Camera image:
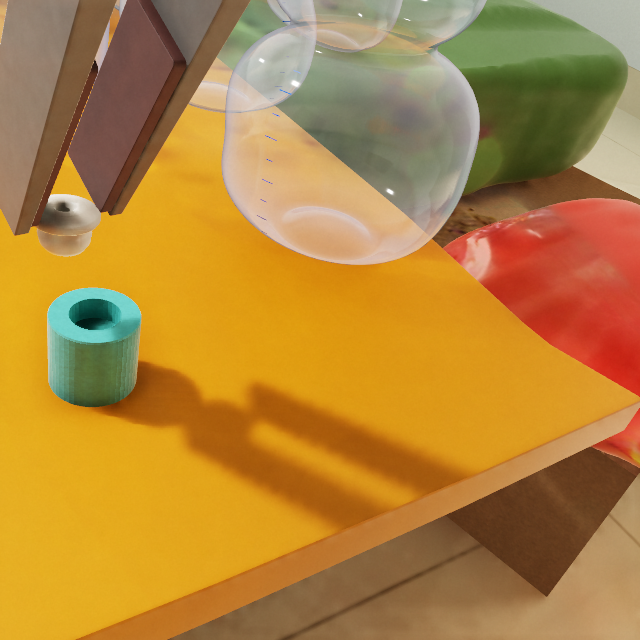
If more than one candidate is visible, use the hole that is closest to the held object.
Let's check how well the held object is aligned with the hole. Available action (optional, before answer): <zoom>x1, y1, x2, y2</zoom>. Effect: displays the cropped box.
<zoom>0, 190, 170, 360</zoom>
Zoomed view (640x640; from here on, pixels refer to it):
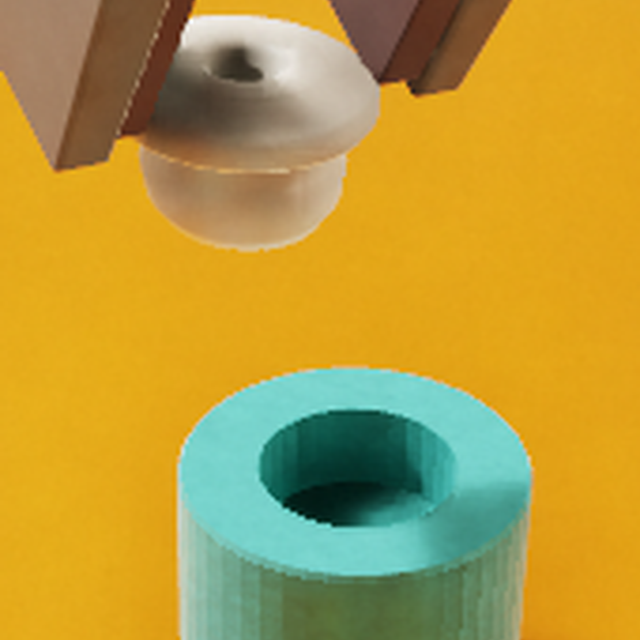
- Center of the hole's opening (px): (359, 466)
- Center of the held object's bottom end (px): (244, 210)
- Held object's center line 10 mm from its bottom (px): (243, 81)
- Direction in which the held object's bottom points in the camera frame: [-0.21, 0.79, 0.58]
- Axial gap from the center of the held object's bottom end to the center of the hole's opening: 22 mm
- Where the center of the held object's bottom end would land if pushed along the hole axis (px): (243, 458)
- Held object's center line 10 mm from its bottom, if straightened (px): (244, 82)
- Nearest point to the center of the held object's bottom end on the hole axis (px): (367, 221)
